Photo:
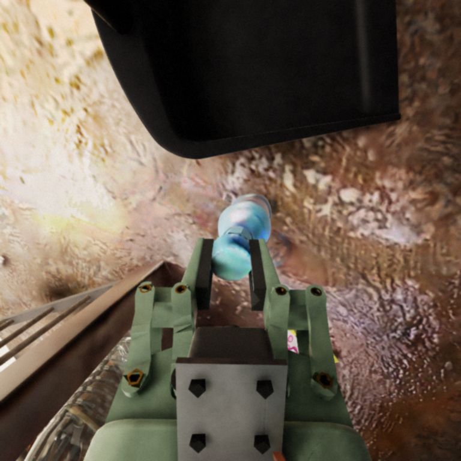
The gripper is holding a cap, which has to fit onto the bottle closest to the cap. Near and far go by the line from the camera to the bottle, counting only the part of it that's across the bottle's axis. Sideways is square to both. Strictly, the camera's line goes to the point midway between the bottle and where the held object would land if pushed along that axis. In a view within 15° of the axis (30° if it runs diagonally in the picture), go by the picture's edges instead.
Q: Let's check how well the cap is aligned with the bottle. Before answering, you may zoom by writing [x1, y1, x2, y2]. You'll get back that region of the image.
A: [180, 190, 280, 290]
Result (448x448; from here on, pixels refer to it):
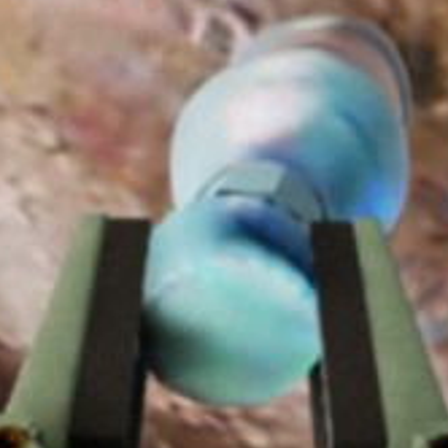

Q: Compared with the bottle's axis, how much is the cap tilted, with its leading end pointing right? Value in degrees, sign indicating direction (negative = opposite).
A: -14

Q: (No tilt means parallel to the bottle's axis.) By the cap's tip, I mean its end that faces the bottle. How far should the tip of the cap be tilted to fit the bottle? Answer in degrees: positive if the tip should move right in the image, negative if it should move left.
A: +14°

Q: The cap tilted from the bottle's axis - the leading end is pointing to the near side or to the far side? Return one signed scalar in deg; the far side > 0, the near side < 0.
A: -10

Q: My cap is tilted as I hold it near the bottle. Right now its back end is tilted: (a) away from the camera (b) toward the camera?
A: a
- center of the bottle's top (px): (247, 255)
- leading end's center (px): (230, 268)
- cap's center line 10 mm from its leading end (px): (229, 303)
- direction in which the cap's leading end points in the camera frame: [0.01, -0.51, 0.86]
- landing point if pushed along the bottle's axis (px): (237, 254)
